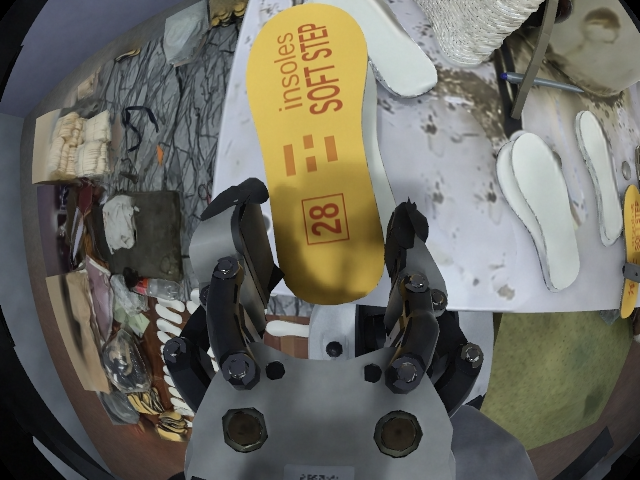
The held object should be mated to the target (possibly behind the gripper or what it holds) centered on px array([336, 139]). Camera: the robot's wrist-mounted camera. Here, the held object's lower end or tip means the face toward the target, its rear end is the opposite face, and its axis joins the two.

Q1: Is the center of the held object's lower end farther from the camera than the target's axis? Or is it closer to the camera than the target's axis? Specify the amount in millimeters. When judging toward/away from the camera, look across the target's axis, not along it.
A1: 3.0 mm closer

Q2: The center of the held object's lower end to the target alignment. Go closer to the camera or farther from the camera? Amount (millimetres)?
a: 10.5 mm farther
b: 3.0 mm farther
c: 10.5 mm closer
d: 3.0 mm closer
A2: b

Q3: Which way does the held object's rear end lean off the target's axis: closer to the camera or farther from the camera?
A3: Farther

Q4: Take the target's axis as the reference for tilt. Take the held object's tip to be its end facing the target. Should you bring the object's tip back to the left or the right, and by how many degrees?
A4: The left, 3.1°

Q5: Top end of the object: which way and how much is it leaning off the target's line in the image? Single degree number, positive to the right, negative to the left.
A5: -3.1°

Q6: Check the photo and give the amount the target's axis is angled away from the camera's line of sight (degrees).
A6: 17.7

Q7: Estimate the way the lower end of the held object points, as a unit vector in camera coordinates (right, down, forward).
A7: [0.19, -0.04, 0.98]

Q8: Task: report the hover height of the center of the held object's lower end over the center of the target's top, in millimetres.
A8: 50.0

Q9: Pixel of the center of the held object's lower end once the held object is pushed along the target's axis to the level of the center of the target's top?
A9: [319, 149]
